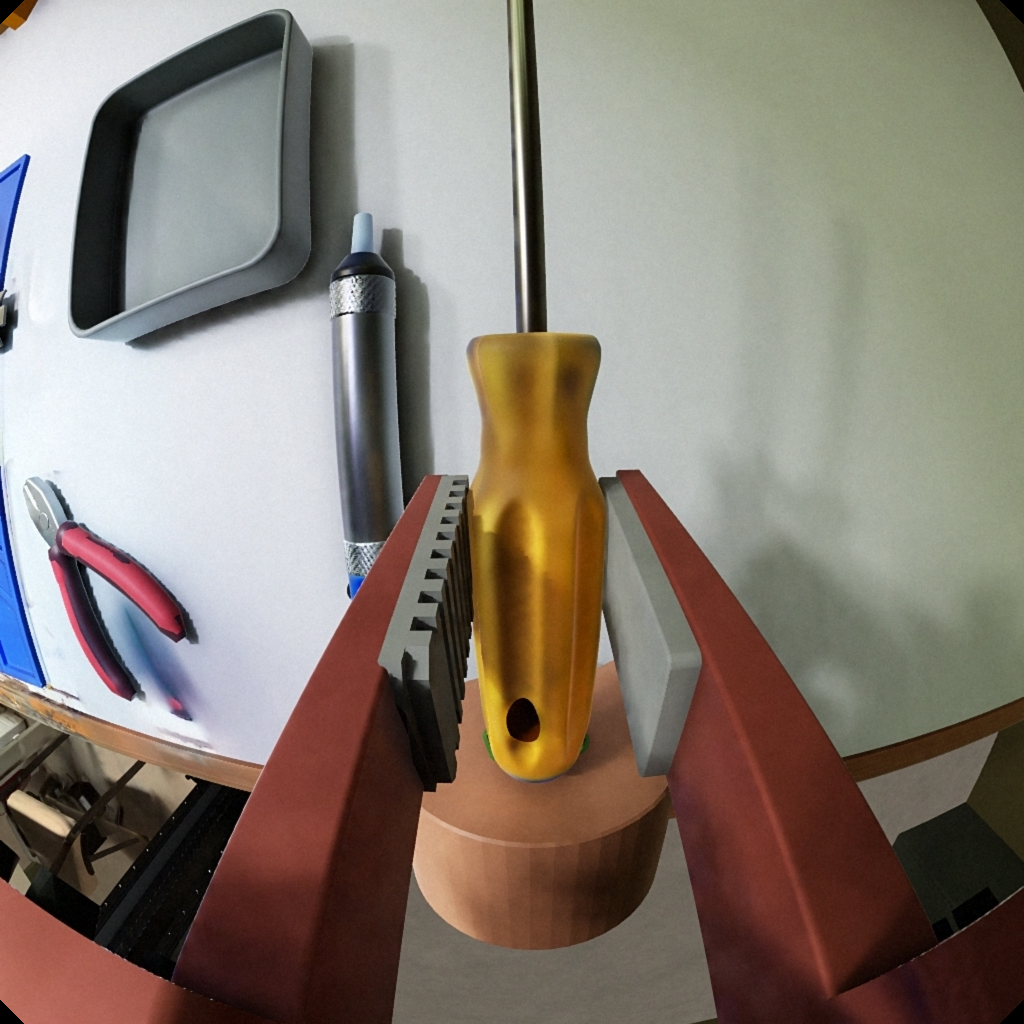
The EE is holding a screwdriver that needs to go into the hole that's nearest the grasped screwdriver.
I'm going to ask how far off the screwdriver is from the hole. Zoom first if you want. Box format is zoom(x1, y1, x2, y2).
zoom(250, 414, 860, 1024)
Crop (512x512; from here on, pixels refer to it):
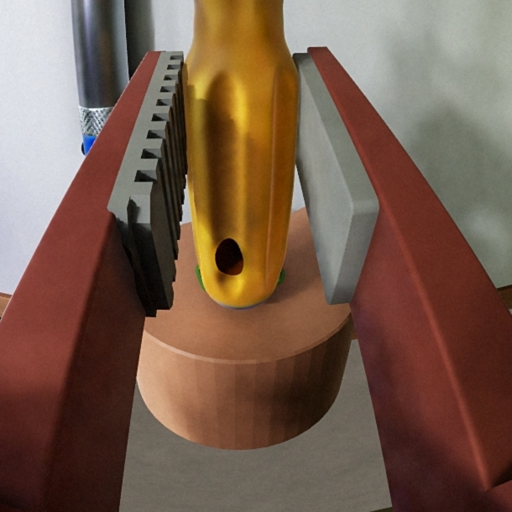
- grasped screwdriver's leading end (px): (240, 292)
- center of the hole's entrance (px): (239, 271)
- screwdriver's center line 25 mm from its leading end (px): (240, 208)
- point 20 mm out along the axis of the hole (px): (239, 206)
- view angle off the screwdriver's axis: 43 degrees
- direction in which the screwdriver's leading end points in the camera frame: [0.03, 0.95, 0.31]
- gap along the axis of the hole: 2.9 mm
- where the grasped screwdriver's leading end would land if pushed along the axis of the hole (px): (240, 301)
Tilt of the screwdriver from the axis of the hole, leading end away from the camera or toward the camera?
away
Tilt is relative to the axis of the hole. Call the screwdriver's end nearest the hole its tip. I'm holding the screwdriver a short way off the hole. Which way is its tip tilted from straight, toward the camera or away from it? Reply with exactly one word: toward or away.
away
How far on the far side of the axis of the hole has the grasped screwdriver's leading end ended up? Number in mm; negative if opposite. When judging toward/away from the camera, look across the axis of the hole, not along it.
-12.2
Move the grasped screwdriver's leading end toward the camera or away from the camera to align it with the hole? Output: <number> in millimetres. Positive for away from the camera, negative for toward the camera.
12.2
